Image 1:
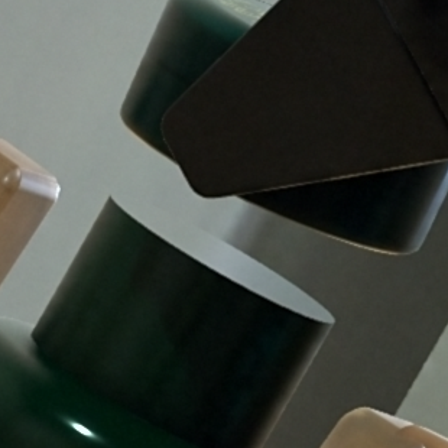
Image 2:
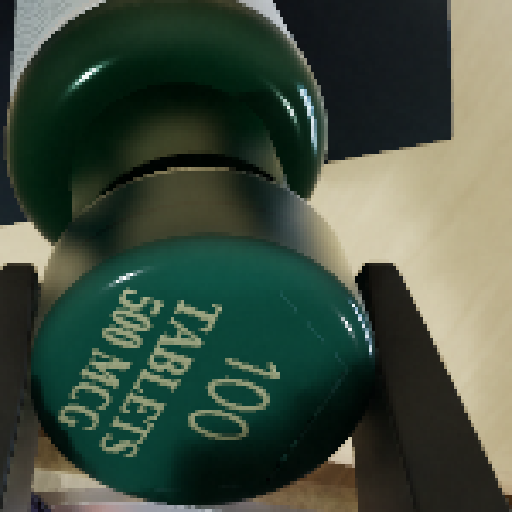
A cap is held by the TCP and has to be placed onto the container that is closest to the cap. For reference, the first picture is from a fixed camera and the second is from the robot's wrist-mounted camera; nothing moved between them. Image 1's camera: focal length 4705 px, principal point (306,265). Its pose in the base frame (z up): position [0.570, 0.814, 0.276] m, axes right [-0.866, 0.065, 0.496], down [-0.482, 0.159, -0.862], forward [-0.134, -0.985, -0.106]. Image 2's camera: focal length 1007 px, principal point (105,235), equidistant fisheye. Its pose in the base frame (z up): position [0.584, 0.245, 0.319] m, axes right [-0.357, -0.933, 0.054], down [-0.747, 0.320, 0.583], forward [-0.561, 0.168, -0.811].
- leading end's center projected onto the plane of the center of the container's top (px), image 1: (224,258)
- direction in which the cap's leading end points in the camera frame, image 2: [0.03, -0.53, 0.85]
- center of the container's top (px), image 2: (189,251)
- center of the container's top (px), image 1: (222,257)
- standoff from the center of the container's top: 10 mm

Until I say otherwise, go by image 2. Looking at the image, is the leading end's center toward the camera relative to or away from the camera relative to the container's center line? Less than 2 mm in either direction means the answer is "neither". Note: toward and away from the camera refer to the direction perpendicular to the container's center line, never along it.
neither
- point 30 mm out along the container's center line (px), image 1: (347,40)
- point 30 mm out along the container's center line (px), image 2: (221,411)
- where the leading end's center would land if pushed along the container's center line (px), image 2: (187,253)
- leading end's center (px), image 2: (197,302)
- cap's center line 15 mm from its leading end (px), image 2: (203,378)

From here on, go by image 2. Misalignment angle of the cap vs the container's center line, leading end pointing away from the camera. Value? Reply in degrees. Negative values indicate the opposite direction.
5
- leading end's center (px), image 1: (267,183)

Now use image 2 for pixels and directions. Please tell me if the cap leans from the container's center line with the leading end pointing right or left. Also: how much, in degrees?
right, 4°

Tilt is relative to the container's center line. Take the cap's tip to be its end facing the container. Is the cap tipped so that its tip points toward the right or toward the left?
Its tip points toward the right.

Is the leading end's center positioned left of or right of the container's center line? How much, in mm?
0 mm
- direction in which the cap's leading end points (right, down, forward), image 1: [-0.42, 0.89, 0.17]

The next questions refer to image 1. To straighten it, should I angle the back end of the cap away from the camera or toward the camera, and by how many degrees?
Away from the camera, 3 degrees

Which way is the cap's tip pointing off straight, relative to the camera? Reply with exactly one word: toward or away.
away
